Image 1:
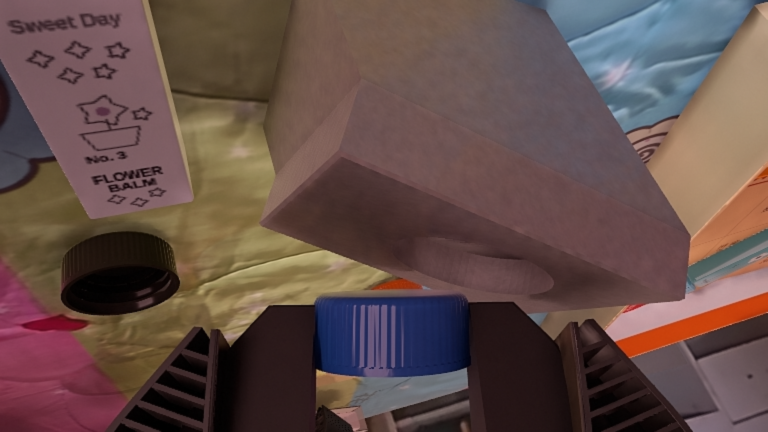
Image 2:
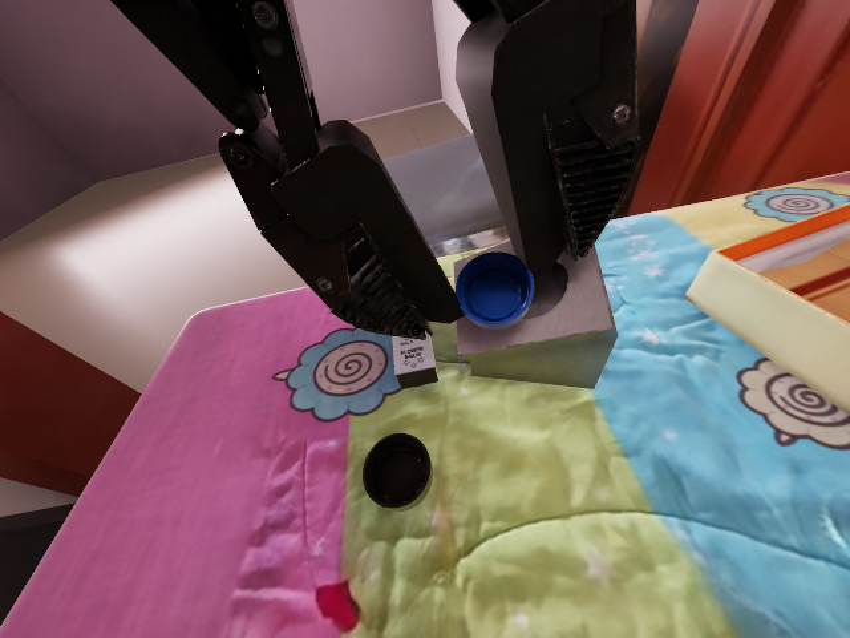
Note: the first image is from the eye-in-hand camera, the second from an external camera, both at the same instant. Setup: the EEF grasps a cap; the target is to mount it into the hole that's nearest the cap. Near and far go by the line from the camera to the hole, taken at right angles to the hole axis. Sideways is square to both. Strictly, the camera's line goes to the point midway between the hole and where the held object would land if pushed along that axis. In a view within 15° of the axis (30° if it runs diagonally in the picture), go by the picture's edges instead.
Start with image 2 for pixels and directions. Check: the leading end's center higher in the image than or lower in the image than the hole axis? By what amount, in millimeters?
Lower, 14.4 mm

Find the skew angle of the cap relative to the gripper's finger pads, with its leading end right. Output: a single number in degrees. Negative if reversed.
0

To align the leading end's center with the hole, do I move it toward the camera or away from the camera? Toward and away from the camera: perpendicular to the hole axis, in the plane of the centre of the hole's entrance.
Toward

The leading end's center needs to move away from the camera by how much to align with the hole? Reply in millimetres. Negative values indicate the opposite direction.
-2.2

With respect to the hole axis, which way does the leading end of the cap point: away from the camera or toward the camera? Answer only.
Away

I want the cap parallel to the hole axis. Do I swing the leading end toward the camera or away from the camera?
Toward
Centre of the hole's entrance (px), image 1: (469, 268)
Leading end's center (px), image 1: (390, 292)
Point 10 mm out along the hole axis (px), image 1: (459, 315)
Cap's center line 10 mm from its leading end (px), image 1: (391, 342)
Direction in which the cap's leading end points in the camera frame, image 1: [-0.02, -1.00, 0.08]
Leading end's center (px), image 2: (495, 297)
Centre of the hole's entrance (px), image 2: (528, 284)
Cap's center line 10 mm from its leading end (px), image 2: (494, 290)
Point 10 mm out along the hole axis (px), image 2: (521, 275)
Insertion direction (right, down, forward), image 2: [0.60, 0.29, 0.75]
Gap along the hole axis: 9.0 mm
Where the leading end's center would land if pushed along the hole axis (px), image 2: (503, 303)
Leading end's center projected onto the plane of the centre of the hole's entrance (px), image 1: (401, 251)
